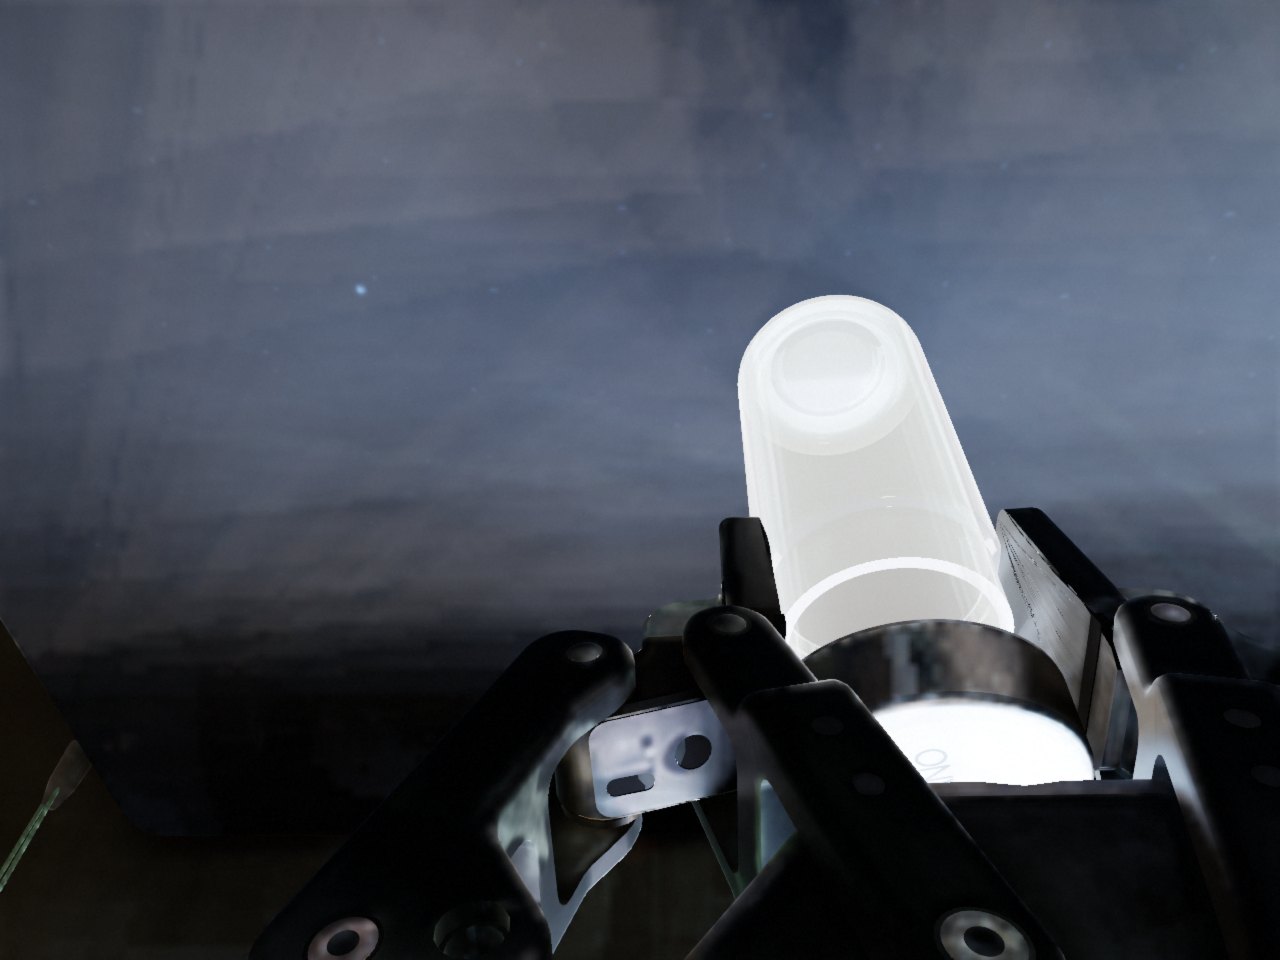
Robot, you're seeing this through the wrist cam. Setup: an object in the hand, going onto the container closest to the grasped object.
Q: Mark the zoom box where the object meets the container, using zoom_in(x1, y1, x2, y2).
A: zoom_in(710, 490, 1130, 910)
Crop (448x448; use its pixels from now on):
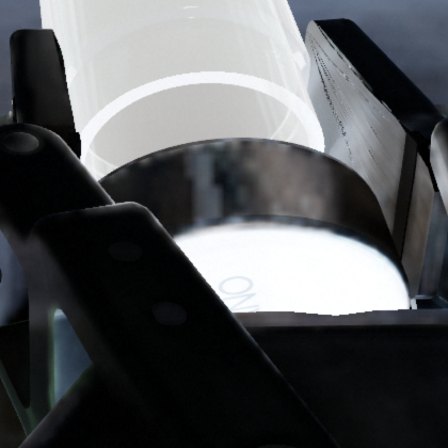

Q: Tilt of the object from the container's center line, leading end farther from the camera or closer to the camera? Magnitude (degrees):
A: closer, 4 degrees

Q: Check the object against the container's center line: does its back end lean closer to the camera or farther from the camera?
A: farther

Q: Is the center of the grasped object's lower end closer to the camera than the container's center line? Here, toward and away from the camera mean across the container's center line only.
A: yes

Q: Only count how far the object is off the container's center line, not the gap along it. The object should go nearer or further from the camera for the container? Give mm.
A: Further, 2.6 mm.

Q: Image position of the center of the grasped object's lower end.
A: (214,240)

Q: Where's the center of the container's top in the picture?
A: (195,165)

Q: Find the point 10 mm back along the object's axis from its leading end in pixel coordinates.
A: (229,303)

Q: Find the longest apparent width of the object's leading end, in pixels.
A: 324 px

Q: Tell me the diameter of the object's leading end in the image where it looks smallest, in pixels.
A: 187 px

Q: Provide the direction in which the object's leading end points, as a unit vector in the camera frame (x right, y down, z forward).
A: [0.02, -0.65, 0.76]

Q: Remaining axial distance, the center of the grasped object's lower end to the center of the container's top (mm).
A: 16.5 mm

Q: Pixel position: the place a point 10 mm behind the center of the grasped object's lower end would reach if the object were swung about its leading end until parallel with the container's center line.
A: (228,300)

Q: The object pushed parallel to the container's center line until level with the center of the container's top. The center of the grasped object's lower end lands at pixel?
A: (194,153)

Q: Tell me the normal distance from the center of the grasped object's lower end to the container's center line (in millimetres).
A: 2.6 mm
